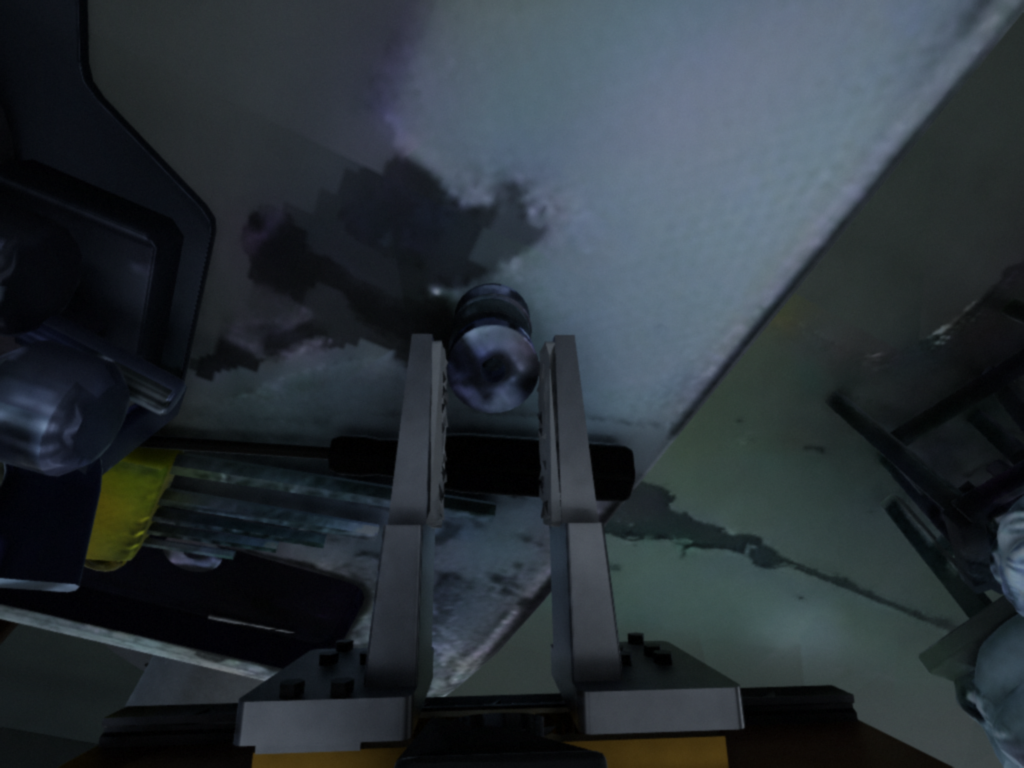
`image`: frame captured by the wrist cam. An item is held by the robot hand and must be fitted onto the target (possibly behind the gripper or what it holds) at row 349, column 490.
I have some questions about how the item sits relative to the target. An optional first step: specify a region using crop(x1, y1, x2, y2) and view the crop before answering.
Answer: crop(410, 240, 600, 430)
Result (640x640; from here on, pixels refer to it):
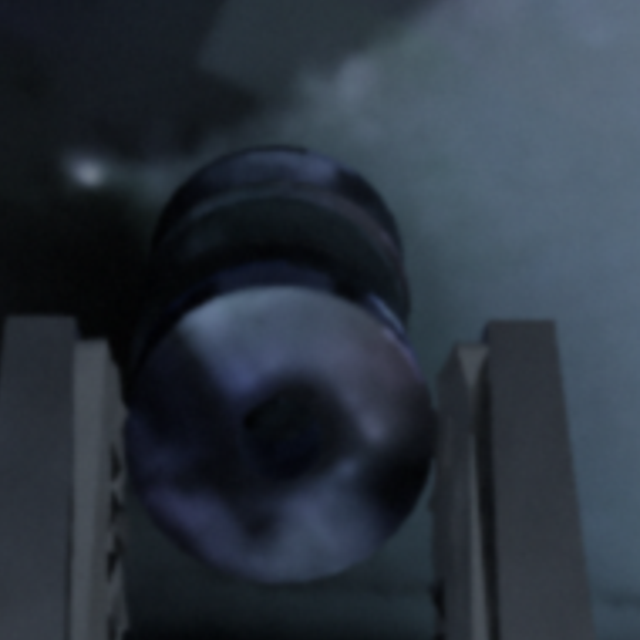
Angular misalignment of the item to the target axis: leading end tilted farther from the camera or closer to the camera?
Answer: Farther
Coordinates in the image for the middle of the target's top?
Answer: (272, 369)
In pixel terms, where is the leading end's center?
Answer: (277, 404)
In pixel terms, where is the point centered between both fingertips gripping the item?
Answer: (280, 374)
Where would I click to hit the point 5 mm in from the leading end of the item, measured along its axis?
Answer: (279, 423)
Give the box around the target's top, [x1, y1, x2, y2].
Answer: [131, 237, 412, 492]
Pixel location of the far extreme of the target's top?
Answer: (272, 492)
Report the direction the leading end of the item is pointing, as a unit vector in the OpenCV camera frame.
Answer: [-0.05, -0.33, 0.94]
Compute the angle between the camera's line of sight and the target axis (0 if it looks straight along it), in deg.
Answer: 26
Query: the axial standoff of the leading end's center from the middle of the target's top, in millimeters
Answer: 5.4
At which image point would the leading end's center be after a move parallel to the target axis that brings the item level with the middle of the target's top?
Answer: (277, 372)
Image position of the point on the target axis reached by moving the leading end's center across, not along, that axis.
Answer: (272, 401)
